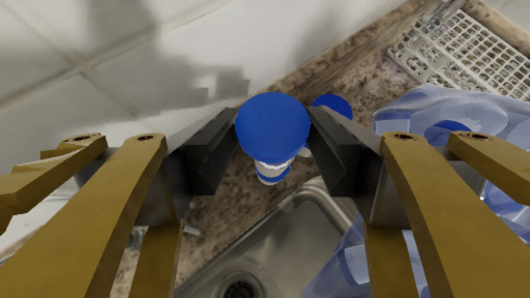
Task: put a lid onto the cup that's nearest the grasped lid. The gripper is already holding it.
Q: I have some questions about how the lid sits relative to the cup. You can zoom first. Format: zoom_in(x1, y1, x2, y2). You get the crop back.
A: zoom_in(190, 70, 340, 220)
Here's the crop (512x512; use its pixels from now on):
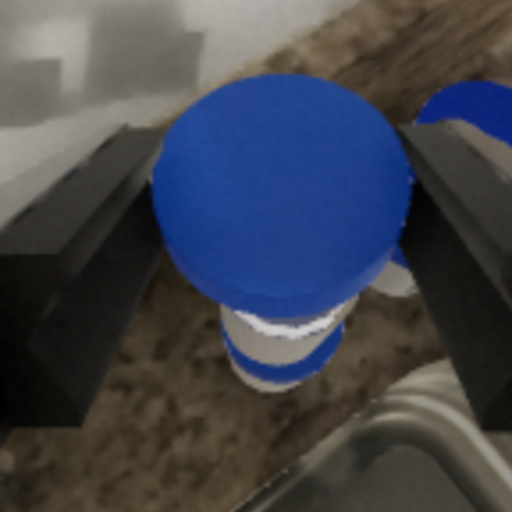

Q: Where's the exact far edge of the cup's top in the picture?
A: (303, 207)

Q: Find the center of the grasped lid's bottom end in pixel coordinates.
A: (280, 204)

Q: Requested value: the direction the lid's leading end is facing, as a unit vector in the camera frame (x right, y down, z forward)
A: [0.03, 0.40, 0.92]

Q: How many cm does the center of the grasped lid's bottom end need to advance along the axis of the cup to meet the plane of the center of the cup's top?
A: Unclear at this size: roughly 6.70 to 8.80 cm. A closer look would help.

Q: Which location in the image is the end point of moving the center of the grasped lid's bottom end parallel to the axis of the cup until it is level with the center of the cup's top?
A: (260, 304)

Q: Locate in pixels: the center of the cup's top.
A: (288, 267)

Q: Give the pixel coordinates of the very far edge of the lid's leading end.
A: (306, 107)

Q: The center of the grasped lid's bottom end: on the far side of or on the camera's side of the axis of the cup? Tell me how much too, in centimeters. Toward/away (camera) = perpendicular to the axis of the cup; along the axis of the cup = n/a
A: camera's side, 1.31 cm

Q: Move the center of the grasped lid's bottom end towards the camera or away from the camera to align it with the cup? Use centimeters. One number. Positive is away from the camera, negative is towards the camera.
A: 1.31
